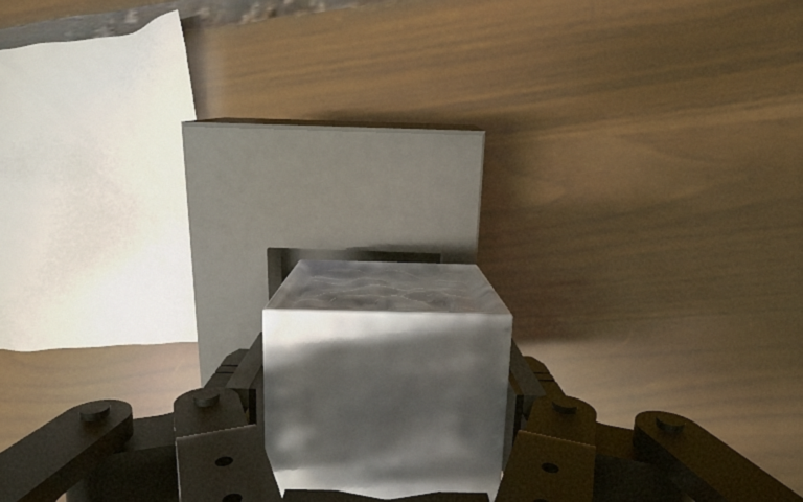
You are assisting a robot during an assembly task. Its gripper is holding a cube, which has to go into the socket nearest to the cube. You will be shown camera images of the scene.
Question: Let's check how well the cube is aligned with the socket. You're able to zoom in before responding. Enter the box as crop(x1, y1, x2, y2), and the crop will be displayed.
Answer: crop(150, 62, 590, 502)
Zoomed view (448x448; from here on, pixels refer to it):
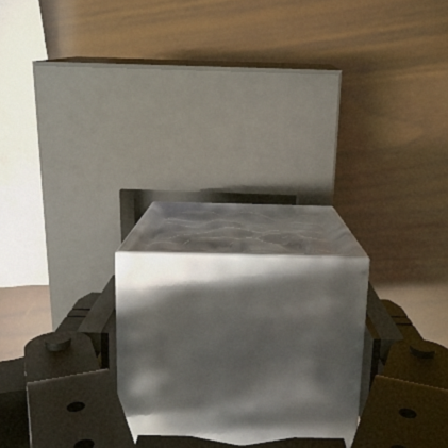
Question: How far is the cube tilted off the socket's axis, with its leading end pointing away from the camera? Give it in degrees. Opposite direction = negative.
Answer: 4.9
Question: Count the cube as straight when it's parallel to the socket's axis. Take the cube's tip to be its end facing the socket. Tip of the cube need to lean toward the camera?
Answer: Yes
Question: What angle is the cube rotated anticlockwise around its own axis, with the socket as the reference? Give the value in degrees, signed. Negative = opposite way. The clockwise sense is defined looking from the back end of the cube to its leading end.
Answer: -0.2
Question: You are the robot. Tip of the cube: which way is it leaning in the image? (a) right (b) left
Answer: b
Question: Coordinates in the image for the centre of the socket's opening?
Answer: (208, 271)
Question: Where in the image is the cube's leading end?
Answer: (241, 285)
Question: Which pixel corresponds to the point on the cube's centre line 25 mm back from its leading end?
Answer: (240, 319)
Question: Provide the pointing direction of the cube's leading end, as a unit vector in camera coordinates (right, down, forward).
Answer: [-0.02, -0.19, 0.98]
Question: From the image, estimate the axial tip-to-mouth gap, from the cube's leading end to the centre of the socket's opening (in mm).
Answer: 8.2
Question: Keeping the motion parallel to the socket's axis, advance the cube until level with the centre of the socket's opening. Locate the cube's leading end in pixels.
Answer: (242, 274)
